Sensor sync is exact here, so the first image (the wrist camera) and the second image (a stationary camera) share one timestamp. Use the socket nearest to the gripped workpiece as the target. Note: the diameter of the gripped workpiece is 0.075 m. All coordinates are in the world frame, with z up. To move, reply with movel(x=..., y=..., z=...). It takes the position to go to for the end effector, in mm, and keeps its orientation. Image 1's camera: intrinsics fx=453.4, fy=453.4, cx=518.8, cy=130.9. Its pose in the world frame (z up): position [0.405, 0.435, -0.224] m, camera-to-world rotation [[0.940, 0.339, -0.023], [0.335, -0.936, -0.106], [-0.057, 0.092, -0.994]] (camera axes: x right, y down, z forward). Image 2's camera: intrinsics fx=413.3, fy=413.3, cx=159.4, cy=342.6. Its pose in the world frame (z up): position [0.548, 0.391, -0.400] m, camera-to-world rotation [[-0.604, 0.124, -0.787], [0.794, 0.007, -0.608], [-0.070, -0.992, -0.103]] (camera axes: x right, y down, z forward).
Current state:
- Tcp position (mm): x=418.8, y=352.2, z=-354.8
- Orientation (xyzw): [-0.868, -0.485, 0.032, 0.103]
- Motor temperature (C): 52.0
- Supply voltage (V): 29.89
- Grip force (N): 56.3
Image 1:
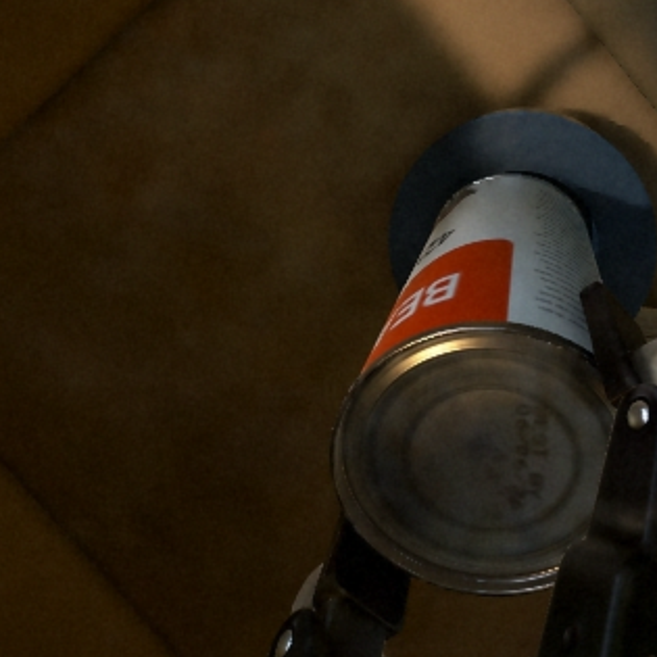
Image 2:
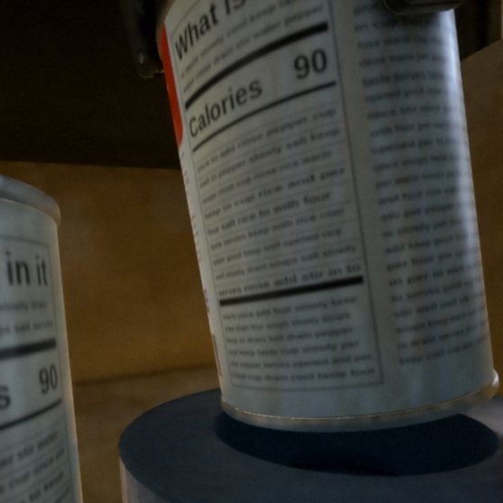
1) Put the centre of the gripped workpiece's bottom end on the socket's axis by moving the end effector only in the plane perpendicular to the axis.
movel(x=423.4, y=351.7, z=-354.8)
